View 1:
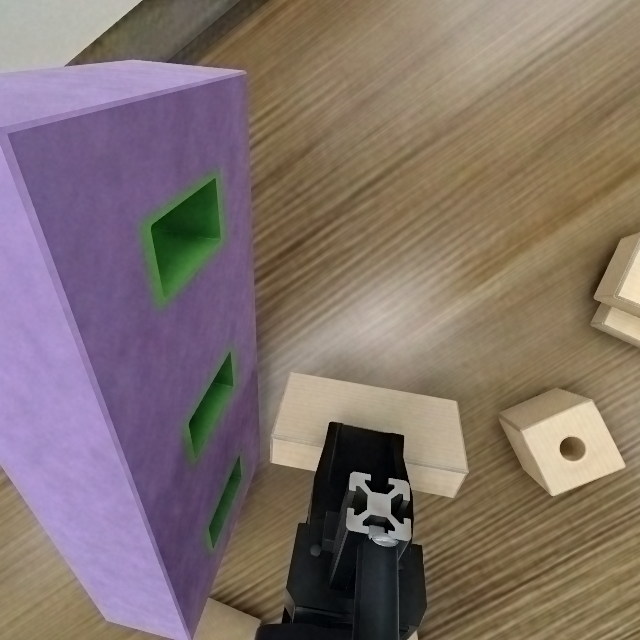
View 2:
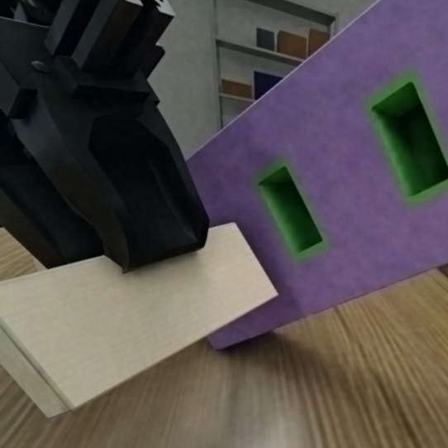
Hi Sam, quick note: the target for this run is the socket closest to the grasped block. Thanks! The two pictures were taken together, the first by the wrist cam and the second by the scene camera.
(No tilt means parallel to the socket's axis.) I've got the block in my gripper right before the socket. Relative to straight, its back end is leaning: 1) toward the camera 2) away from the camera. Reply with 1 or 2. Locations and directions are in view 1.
2
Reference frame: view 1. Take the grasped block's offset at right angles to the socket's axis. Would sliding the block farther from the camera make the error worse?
Yes
